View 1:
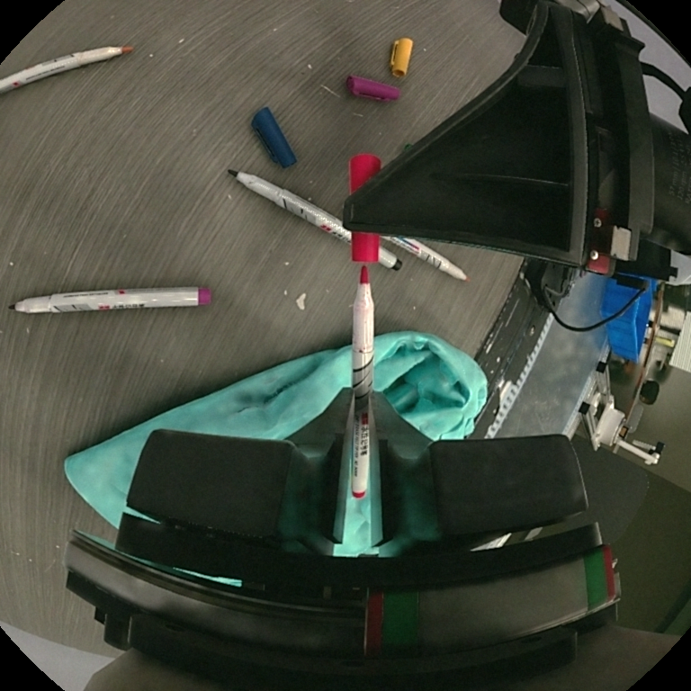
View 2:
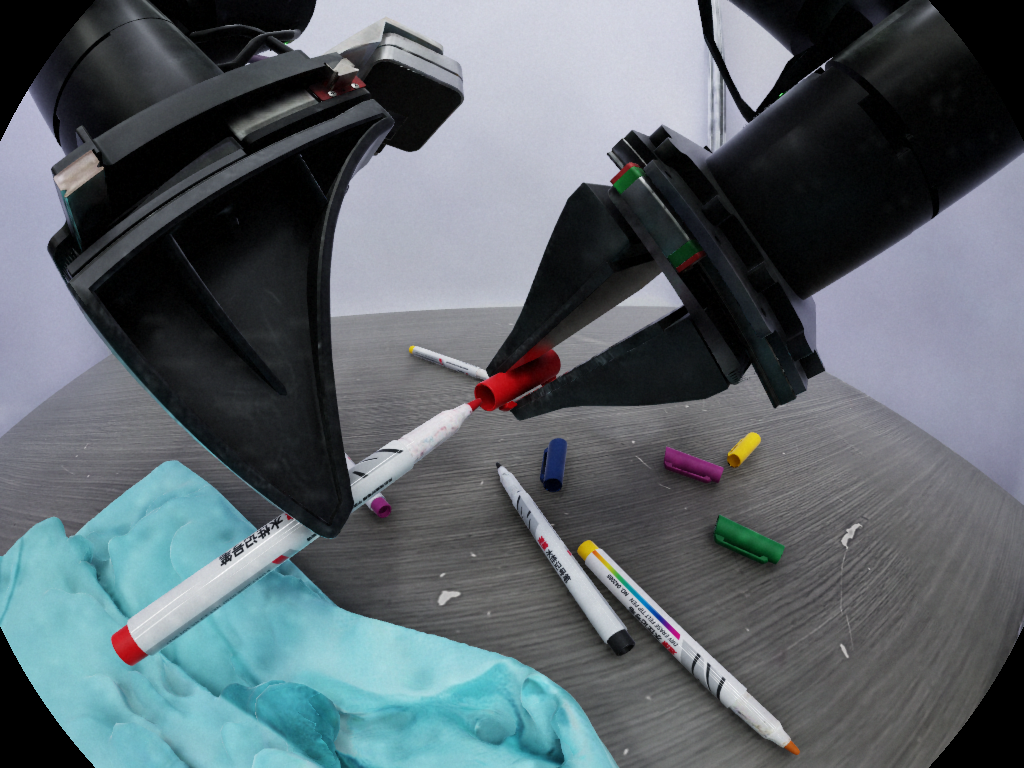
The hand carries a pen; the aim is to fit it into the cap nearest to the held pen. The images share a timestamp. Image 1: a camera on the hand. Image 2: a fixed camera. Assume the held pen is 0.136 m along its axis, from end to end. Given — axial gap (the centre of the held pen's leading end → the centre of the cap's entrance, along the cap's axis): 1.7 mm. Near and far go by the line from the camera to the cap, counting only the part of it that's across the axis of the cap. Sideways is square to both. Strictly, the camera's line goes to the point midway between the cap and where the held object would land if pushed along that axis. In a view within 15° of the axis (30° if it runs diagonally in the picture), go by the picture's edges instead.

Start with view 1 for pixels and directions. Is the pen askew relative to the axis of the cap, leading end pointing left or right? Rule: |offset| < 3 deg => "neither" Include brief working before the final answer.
Leading end at [364, 265]
50 mm back along its center line: [362, 375]
If it were straight, that would be at [362, 380]
The difference has a component of 0.4 px left
At about 2.23 px/mm, that's 0.4 / 2.23 = 0.2 mm
Its tail end leans asin(0.2 / 50) = 0° that way
=> neither
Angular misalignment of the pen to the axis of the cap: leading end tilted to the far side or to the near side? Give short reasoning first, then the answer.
Leading end at [364, 265]
50 mm back along its center line: [362, 375]
If it were straight, that would be at [362, 380]
The difference has a component of 4.4 px to the far side
At about 0.97 px/mm, that's 4.4 / 0.97 = 4.5 mm
Its tail end leans asin(4.5 / 50) = 5° that way, so its leading end points to the near side
=> Near side
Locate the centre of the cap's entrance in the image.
[365, 261]
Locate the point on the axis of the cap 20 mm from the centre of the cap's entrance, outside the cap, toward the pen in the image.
[364, 310]
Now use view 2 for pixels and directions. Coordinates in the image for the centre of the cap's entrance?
[484, 397]
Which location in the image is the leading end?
[481, 399]
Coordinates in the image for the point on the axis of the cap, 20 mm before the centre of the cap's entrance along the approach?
[442, 420]
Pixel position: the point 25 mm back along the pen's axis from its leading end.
[429, 435]
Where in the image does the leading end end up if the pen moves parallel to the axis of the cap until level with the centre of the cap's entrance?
[484, 398]
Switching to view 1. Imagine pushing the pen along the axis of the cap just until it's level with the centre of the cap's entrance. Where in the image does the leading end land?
[364, 261]
